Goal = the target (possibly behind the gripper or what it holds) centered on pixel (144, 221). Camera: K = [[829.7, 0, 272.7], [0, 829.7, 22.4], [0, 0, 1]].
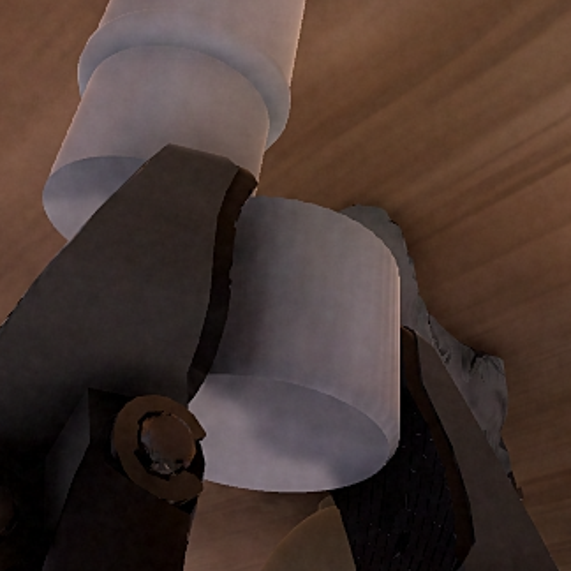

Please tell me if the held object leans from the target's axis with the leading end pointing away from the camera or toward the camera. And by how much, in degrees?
away, 1.9°
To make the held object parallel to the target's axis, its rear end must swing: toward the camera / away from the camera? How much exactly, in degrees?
away, 1.9°
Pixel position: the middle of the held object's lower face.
[274, 272]
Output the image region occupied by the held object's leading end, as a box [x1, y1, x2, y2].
[153, 195, 399, 335]
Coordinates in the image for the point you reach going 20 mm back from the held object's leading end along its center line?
[257, 407]
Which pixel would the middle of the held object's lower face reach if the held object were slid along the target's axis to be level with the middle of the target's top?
[279, 245]
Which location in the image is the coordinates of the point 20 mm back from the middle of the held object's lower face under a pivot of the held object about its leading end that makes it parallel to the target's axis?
[252, 408]
